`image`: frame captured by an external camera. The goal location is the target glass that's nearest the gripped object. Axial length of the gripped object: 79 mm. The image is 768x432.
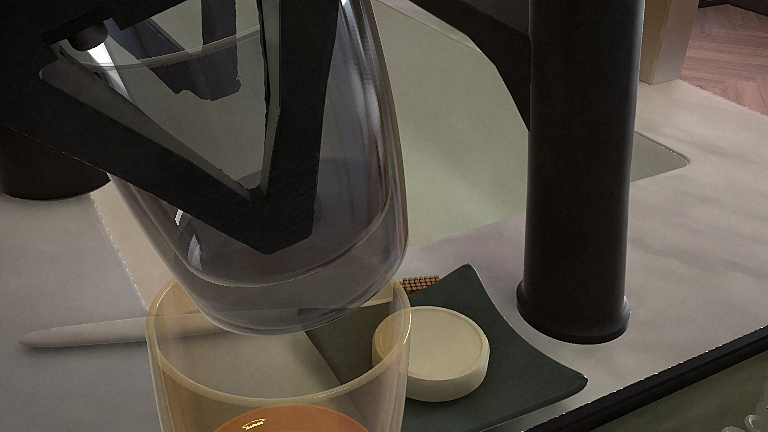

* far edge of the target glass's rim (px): (280, 241)

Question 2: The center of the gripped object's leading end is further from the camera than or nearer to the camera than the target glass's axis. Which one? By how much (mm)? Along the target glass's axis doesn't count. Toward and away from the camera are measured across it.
further, 10 mm

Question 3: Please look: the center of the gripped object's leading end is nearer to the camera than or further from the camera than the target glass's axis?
further
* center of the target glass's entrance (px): (280, 309)
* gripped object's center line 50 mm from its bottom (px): (243, 102)

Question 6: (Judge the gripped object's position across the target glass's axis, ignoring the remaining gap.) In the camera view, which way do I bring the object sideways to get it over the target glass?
To the left

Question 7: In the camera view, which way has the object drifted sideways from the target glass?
To the right
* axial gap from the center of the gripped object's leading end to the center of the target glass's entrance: 10 mm
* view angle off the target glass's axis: 52°

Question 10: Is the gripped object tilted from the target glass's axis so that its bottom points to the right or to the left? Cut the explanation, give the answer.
right
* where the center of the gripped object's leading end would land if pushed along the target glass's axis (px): (301, 285)

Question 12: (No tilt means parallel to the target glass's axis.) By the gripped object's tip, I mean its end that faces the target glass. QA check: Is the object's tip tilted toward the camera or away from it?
The tip is tilted 5° away from the camera.

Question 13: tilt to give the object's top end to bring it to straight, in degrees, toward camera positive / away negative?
-5°
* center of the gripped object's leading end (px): (301, 257)
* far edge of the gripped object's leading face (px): (296, 196)
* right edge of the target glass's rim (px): (403, 303)
